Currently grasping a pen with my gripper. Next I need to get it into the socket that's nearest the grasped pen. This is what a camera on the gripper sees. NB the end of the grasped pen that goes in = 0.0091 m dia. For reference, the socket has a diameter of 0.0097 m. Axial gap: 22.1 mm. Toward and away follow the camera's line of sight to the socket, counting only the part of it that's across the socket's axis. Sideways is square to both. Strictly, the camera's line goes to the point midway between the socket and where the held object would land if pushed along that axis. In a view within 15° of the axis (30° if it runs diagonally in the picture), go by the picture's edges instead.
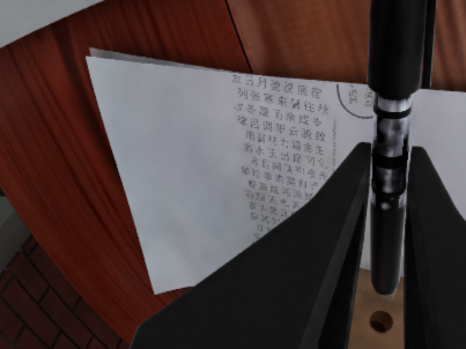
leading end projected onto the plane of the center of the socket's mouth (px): [375, 321]
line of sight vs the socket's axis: 17°

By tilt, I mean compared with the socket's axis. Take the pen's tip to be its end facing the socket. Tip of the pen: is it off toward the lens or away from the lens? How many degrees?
Toward the lens, 9°

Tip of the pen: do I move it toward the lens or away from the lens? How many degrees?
Away from the lens, 9°
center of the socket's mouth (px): [381, 321]

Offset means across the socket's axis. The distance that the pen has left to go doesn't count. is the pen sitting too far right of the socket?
no

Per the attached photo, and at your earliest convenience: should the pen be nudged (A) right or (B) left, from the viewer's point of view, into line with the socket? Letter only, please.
A
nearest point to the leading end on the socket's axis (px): [391, 307]

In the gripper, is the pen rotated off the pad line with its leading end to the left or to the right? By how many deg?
right, 1°

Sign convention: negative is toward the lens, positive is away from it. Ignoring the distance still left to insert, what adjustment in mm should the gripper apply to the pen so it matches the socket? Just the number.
1.5

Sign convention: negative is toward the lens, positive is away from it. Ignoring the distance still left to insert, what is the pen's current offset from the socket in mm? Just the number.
-1.5

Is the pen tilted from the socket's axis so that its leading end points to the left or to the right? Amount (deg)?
right, 16°

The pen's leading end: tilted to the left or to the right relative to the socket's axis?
right
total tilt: 18°
